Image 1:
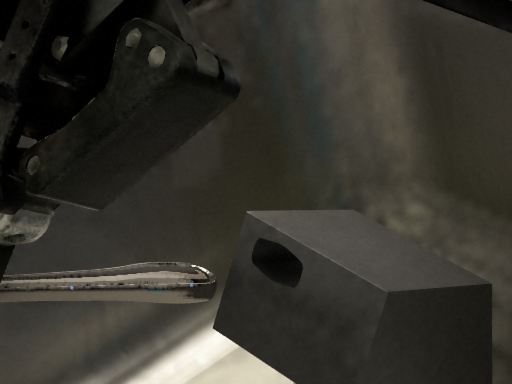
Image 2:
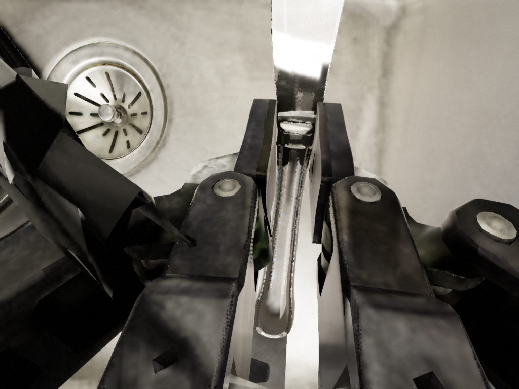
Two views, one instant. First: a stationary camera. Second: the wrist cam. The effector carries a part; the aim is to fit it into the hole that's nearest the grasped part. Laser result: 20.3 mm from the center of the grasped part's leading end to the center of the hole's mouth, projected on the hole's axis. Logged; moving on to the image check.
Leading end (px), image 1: x=207, y=280
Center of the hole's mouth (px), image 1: x=276, y=262
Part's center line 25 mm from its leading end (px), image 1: x=155, y=282
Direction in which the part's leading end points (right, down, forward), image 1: [0.68, 0.02, 0.73]
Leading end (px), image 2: x=271, y=332
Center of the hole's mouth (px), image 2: x=247, y=369
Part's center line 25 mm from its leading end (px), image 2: x=275, y=303
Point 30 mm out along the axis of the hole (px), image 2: x=250, y=337
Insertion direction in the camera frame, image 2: [-0.06, 0.85, 0.53]
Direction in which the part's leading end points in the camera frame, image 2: [-0.05, 0.83, 0.55]
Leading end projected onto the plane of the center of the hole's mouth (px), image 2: x=268, y=353
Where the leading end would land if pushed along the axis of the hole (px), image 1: x=248, y=278

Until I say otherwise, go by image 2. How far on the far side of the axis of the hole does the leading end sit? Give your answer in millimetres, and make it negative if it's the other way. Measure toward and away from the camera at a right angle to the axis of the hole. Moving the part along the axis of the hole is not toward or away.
10

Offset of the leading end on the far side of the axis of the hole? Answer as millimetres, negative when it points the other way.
10

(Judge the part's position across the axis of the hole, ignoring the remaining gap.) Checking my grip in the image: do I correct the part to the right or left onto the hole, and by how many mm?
Left, 11 mm

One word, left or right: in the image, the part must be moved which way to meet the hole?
left

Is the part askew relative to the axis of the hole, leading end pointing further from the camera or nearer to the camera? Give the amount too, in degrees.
1 deg further
